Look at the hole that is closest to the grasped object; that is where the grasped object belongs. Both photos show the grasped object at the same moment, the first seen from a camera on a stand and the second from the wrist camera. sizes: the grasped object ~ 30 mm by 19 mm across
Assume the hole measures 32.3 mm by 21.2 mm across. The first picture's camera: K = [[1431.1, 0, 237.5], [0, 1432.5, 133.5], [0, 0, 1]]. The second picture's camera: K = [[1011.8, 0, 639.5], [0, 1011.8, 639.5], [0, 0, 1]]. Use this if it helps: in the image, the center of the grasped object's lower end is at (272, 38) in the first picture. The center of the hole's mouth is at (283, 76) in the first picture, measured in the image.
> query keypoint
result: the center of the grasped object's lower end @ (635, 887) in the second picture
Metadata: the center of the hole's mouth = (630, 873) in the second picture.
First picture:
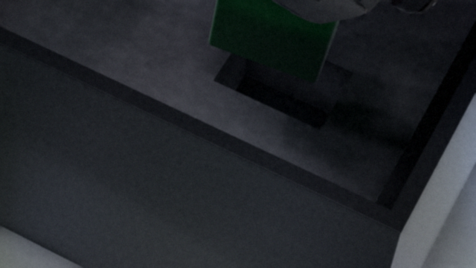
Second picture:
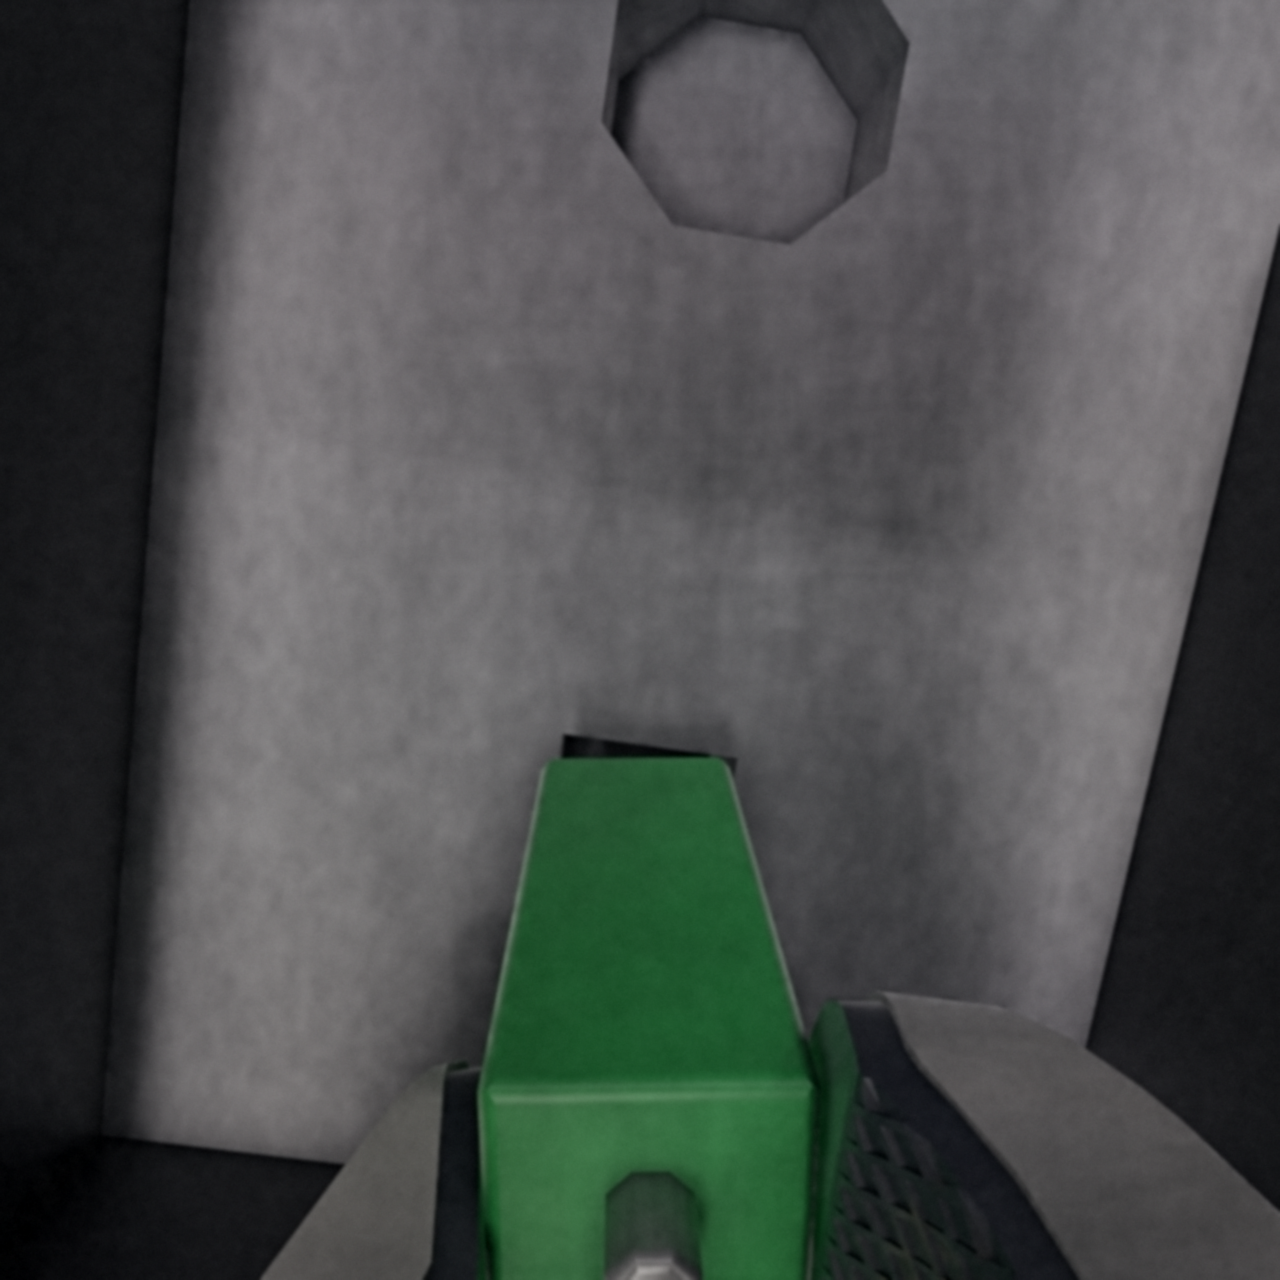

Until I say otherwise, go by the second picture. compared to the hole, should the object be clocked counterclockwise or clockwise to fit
clockwise
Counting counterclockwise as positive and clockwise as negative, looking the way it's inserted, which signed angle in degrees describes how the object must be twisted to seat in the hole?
-9°
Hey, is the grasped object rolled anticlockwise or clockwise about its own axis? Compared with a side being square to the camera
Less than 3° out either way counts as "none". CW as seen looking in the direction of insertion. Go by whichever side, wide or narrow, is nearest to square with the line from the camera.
none
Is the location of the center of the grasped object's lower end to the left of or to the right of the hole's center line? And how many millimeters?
1 mm right
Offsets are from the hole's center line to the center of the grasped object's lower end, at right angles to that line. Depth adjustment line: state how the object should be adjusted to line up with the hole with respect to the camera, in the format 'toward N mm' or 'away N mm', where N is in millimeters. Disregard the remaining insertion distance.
away 4 mm
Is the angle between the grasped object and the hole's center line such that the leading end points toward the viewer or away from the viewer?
toward
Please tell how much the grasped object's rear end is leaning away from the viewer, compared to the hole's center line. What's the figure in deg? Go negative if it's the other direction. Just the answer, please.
5
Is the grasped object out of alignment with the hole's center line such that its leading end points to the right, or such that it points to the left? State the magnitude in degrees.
0°
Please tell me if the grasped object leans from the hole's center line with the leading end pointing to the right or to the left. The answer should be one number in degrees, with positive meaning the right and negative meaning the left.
0
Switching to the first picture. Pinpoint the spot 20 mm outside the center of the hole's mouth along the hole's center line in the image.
(289, 32)
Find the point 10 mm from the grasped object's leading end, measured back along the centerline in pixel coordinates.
(278, 16)
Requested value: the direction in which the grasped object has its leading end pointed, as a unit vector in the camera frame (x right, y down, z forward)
[-0.13, 0.50, 0.86]
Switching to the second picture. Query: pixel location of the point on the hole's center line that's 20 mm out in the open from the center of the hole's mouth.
(632, 949)
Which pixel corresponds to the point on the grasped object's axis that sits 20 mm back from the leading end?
(639, 1000)
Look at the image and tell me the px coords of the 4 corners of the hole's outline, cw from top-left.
(561, 732), (738, 757), (695, 1007), (524, 985)
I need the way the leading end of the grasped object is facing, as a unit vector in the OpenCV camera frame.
[-0.02, -0.25, 0.97]
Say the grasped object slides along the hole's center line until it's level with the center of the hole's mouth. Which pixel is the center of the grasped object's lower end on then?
(633, 838)
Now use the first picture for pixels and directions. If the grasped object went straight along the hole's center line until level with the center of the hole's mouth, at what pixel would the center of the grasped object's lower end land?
(268, 70)
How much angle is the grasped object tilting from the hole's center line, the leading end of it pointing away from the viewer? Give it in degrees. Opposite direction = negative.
1
